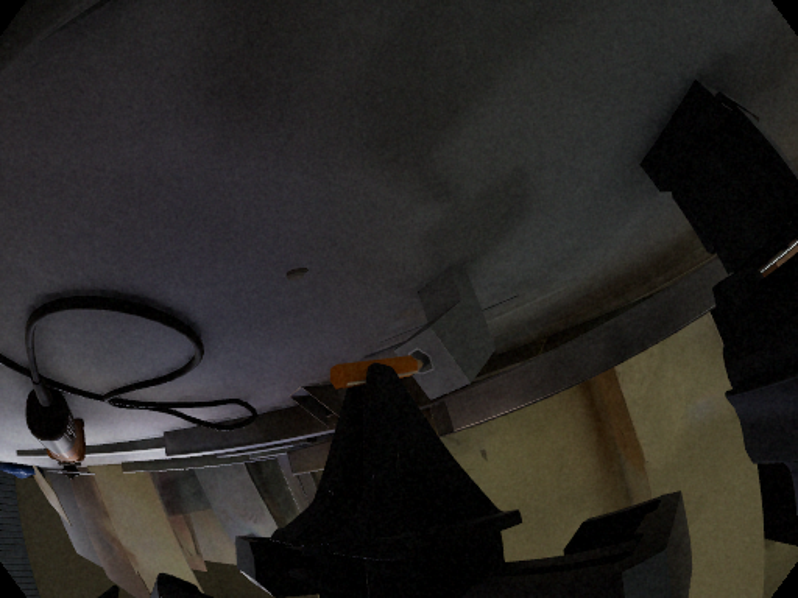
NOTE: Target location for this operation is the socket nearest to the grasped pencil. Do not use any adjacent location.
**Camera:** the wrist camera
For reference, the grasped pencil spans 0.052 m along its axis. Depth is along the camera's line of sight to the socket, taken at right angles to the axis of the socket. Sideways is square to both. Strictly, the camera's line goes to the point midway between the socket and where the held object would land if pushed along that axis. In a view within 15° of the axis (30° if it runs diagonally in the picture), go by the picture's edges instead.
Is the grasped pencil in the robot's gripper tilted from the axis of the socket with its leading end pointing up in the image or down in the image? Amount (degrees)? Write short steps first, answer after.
Leading end at [423, 363]
50 mm back along its center line: [340, 376]
If it were straight, that would be at [358, 424]
The difference has a component of 46.9 px up in the image
At about 2.56 px/mm, that's 46.9 / 2.56 = 18.3 mm
Its back end leans asin(18.3 / 50) = 21° that way, so its leading end points down in the image
So: 21° down
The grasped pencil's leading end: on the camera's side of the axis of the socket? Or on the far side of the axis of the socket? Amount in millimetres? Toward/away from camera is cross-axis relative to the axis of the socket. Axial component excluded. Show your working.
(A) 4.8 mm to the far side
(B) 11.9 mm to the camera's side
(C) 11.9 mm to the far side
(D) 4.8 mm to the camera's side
Leading end at [423, 363], socket at [420, 362]
Gap along the axis ≈ 3.9 mm
Pushed straight in, it lands at [427, 359]
Its miss has a component of 6.8 px towards the camera
Scale that way ≈ 1.41 px/mm
Offset = 6.8 / 1.41 = 4.8 mm
So: D
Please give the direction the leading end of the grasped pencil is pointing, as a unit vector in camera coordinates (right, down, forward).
[0.70, 0.03, 0.72]
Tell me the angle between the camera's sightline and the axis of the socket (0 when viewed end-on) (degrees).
45
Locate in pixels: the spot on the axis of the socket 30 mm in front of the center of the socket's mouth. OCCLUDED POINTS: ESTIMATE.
[386, 394]
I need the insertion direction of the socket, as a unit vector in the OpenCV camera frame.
[0.56, -0.35, 0.75]
